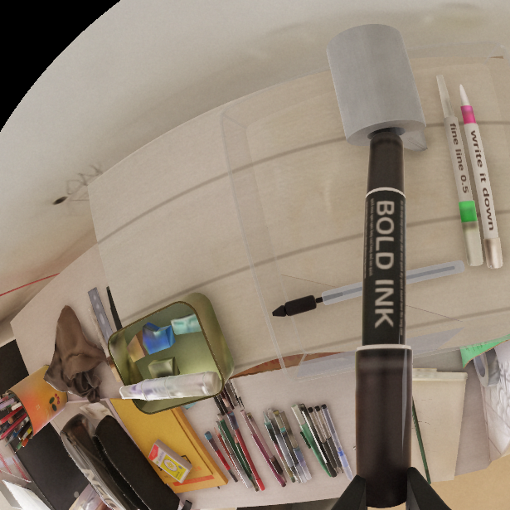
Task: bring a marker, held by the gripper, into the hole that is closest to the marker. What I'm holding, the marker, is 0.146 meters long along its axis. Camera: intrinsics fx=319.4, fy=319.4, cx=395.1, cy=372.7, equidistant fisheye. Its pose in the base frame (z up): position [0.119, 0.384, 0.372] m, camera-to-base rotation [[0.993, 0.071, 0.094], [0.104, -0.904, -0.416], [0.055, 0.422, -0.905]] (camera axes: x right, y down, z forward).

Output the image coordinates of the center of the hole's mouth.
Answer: [386, 133]
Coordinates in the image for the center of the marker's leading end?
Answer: [387, 139]
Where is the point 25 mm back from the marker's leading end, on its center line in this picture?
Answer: [386, 183]
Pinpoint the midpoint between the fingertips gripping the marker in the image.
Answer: [386, 483]
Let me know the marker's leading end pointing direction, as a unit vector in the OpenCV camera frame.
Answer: [0.00, -1.00, 0.02]
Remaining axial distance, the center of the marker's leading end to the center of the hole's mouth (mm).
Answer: 4.6 mm
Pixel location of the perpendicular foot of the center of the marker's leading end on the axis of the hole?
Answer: [388, 142]
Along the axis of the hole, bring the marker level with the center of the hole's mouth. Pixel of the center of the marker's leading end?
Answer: [385, 130]
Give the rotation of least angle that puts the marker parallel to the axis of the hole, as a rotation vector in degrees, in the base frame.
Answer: [25, 8, 12]
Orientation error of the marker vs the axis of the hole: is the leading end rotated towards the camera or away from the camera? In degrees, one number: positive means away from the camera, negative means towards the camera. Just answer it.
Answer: 27
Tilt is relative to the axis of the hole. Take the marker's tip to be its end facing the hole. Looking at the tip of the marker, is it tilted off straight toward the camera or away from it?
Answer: Away
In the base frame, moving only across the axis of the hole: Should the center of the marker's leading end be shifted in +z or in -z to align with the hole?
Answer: -z
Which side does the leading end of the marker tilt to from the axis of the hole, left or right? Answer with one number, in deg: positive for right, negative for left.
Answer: 9
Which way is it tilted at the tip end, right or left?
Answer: right
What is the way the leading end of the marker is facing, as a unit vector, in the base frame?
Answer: [-0.07, 0.90, -0.44]
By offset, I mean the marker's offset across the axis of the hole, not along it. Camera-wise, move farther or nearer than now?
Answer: Farther
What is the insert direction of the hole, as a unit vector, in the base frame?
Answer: [-0.30, 0.95, 0.00]
